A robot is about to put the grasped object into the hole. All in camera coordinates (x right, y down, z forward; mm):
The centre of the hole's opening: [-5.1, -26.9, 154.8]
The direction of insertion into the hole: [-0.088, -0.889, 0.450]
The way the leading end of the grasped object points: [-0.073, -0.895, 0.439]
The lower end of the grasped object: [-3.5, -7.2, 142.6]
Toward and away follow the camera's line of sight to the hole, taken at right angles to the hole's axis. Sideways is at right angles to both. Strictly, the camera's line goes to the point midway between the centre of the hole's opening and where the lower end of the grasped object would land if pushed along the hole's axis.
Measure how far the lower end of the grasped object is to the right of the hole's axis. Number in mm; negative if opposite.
-0.3
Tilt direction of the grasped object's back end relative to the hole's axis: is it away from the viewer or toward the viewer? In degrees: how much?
away, 1°
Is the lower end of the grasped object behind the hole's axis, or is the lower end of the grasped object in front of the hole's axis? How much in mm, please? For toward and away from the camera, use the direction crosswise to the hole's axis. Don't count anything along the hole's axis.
in front, 2.0 mm
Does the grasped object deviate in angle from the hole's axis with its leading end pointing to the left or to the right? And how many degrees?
right, 1°
